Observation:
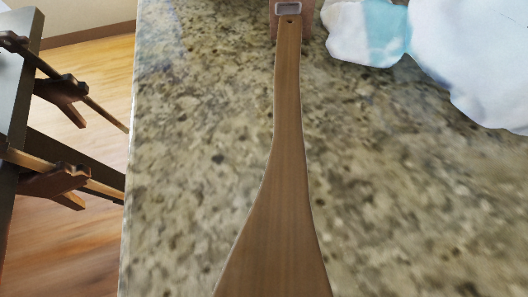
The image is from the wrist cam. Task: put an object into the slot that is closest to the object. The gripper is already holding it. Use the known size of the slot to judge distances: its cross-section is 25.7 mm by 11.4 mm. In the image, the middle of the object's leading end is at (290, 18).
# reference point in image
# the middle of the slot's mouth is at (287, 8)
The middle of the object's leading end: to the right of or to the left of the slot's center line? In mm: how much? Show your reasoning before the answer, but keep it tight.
Leading end at (290, 18), slot at (287, 8)
Gap along the axis ≈ 6.0 mm
Pushed straight in, it lands at (290, 15)
Its miss has a component of 2.6 px to the right
Scale that way ≈ 0.91 px/mm
Offset = 2.6 / 0.91 = 2.9 mm
Answer: 2.9 mm right
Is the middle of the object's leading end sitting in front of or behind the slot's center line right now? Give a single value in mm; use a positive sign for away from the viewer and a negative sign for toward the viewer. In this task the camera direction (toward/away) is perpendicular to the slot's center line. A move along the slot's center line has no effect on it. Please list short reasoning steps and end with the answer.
Leading end at (290, 18), slot at (287, 8)
Gap along the axis ≈ 6.0 mm
Pushed straight in, it lands at (290, 15)
Its miss has a component of 6.9 px away from the viewer
Scale that way ≈ 0.97 px/mm
Offset = 6.9 / 0.97 = 7.1 mm
Answer: 7.1
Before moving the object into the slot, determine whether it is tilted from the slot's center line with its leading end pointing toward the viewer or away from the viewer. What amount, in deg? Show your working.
If it were straight, the object would be seen about 29° from end-on
It's seen about 22° from end-on
Its tail end leans 29 - 22 = 7° toward the viewer, so its leading end points away from the viewer
Answer: 7 degrees away
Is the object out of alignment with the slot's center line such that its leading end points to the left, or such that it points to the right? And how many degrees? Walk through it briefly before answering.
Leading end at (290, 18)
50 mm back along its center line: (289, 42)
If it were straight, that would be at (289, 47)
The difference has a component of 0.5 px to the left
At about 1.02 px/mm, that's 0.5 / 1.02 = 0.5 mm
Its tail end leans asin(0.5 / 50) = 1° that way, so its leading end points to the right
Answer: 1 degree right
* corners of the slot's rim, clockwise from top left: (276, 3), (300, 2), (299, 13), (276, 14)
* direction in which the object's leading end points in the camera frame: [0.09, -0.83, 0.55]
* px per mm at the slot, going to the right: 0.9
